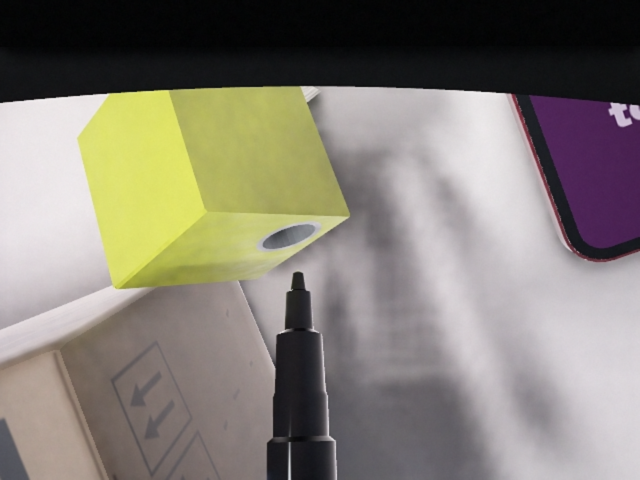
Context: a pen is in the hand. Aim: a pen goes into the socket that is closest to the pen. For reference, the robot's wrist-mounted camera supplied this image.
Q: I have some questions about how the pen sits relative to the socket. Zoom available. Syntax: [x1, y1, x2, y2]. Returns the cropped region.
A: [150, 180, 430, 460]
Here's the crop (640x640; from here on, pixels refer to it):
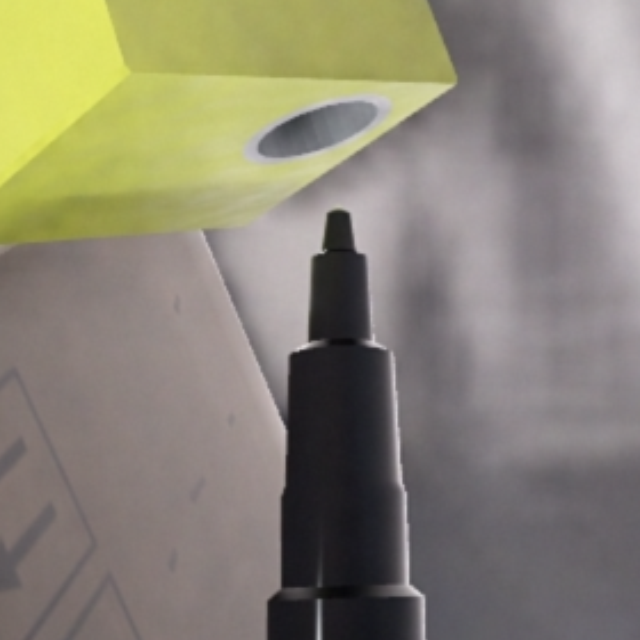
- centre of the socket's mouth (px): (318, 130)
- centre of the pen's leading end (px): (338, 204)
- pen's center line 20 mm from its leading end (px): (342, 407)
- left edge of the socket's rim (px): (257, 151)
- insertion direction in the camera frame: [-0.33, -0.90, 0.29]
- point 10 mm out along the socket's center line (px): (350, 223)
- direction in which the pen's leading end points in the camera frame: [-0.03, -0.94, 0.33]
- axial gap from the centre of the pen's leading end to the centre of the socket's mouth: 6.7 mm
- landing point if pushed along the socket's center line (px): (317, 143)
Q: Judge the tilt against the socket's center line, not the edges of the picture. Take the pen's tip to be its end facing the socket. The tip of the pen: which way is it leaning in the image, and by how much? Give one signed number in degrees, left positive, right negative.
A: -17.4°
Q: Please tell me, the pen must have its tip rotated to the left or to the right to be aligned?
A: To the left.
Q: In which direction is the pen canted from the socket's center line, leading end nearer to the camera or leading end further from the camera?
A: further
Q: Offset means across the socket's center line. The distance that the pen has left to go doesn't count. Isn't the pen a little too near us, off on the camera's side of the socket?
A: No
